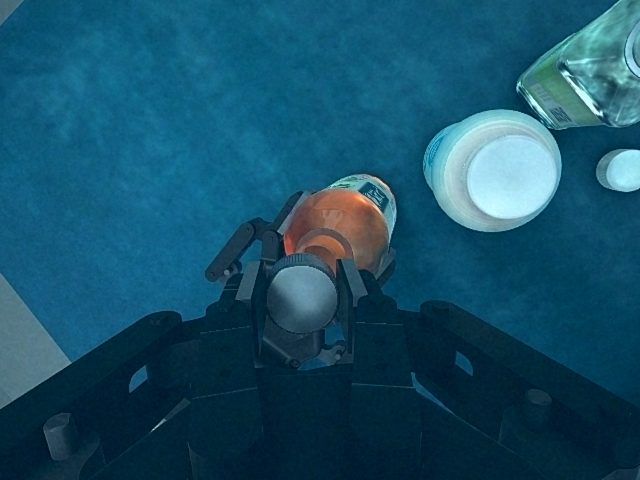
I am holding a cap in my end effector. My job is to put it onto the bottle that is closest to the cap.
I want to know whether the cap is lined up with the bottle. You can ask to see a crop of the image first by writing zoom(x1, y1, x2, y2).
zoom(230, 210, 360, 340)
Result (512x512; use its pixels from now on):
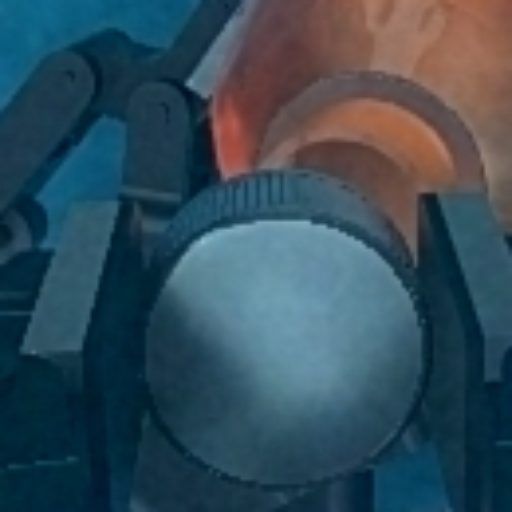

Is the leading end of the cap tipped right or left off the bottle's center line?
left

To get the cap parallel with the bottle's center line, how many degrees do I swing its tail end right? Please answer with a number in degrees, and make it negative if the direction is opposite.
-15
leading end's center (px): (282, 301)
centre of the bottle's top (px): (340, 224)
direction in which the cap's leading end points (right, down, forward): [-0.06, -0.19, 0.98]
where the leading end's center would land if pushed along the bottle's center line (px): (341, 223)
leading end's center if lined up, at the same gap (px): (281, 302)
